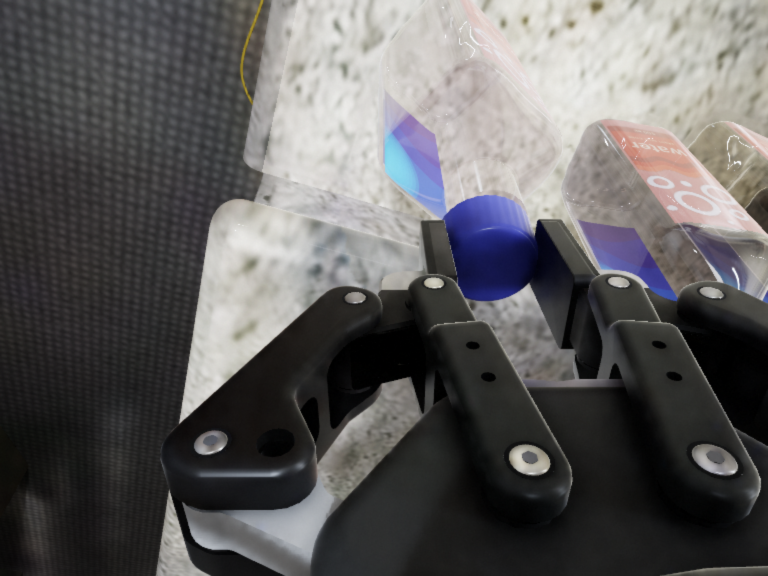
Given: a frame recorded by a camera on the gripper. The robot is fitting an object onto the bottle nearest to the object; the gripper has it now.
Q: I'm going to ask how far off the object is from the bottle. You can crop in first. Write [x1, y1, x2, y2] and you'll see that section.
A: [420, 150, 570, 300]
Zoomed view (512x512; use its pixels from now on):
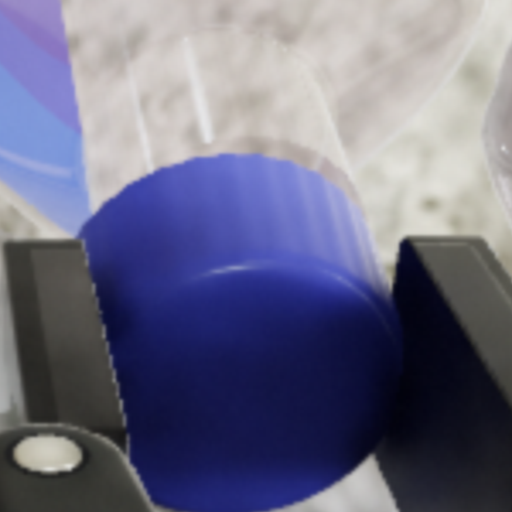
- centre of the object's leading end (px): (216, 293)
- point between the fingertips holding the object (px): (233, 340)
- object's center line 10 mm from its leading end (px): (231, 355)
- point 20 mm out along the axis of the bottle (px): (266, 379)
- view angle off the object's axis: 35.8°
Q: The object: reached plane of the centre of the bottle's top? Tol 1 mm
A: no
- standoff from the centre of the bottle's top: 2.8 mm
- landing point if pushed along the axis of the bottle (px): (212, 277)
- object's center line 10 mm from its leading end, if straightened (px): (231, 355)
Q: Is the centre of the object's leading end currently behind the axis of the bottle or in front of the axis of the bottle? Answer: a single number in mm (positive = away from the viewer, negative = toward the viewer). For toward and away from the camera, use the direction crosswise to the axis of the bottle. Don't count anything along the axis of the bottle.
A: 2.1
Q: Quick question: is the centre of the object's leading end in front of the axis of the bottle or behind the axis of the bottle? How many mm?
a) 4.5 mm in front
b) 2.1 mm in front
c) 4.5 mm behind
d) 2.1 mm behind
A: d
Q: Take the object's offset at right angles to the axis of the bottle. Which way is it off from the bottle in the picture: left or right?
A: Left
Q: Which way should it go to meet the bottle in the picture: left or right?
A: Right
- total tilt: 0.2°
